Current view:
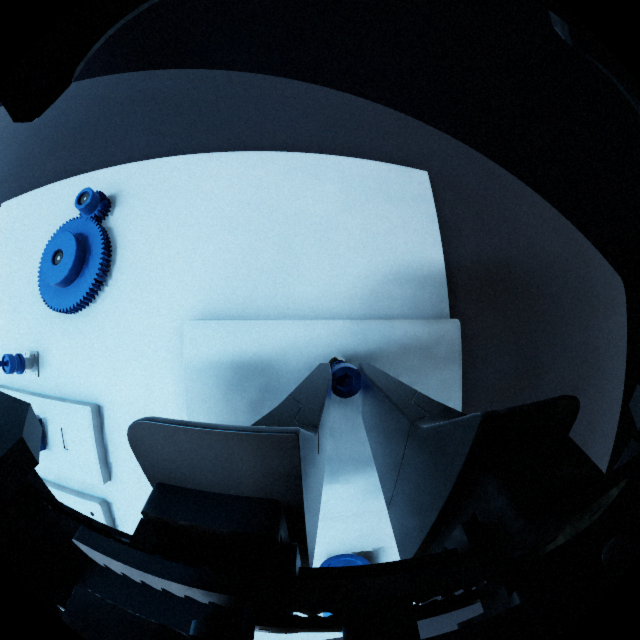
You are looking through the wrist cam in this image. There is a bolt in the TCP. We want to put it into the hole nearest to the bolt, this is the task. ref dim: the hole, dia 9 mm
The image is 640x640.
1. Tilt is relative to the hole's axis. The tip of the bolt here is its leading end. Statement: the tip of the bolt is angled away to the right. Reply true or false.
true
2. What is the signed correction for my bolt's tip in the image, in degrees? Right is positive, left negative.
-9°
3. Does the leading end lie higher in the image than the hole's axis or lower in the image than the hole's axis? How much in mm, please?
Lower, 0.8 mm
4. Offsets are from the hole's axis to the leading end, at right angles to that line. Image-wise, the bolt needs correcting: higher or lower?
Higher
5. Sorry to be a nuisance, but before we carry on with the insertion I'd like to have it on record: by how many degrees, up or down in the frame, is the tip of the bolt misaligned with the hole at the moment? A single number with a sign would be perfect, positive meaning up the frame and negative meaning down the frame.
+8°
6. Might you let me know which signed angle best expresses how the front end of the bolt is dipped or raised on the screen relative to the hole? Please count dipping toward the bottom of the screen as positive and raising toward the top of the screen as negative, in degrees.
-8°
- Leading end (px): (339, 368)
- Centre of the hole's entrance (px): (337, 365)
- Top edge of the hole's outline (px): (337, 356)
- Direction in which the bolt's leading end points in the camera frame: [-0.01, -0.02, 1.00]
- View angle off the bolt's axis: 12°
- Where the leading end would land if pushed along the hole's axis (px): (337, 367)
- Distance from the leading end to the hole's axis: 0.8 mm
